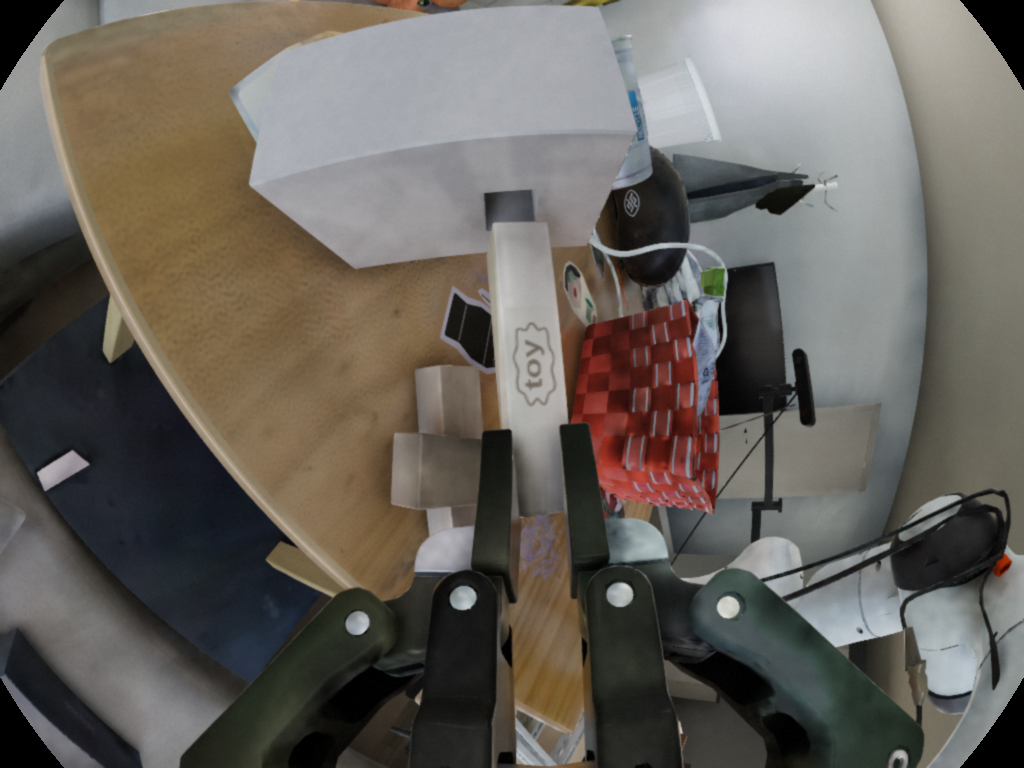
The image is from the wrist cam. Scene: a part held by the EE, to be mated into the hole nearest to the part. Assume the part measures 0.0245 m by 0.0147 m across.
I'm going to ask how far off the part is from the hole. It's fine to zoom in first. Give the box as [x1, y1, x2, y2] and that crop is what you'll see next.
[240, 50, 760, 570]
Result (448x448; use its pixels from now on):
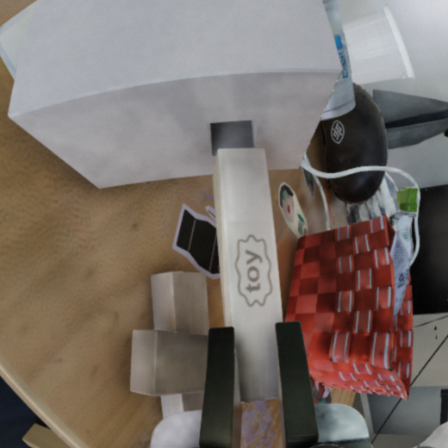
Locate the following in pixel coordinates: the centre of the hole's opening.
[232, 139]
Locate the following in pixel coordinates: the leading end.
[236, 162]
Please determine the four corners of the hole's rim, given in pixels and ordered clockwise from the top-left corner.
[206, 123], [257, 119], [254, 152], [212, 156]
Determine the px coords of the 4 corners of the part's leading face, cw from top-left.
[217, 147], [265, 146], [251, 174], [212, 175]
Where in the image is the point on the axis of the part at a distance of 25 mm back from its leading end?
[243, 235]
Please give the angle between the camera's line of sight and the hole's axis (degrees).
64
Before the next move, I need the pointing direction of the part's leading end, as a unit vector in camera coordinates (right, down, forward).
[-0.09, -1.00, 0.03]
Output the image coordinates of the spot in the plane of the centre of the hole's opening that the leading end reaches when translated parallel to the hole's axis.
[234, 143]
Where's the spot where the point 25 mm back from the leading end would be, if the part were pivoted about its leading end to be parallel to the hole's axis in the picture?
[242, 235]
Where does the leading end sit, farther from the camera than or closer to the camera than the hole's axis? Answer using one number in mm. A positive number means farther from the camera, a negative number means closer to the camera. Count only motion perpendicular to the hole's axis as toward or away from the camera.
3
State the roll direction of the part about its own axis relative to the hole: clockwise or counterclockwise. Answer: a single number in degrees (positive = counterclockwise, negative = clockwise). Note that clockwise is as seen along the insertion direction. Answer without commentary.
-8
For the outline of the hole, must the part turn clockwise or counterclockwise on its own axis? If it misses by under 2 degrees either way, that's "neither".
counterclockwise
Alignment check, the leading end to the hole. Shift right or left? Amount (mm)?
1 mm left
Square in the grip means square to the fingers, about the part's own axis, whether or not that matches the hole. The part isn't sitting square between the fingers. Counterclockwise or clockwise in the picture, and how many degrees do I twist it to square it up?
Counterclockwise, 11°
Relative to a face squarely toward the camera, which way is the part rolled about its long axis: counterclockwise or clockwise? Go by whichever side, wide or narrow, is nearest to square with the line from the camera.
clockwise
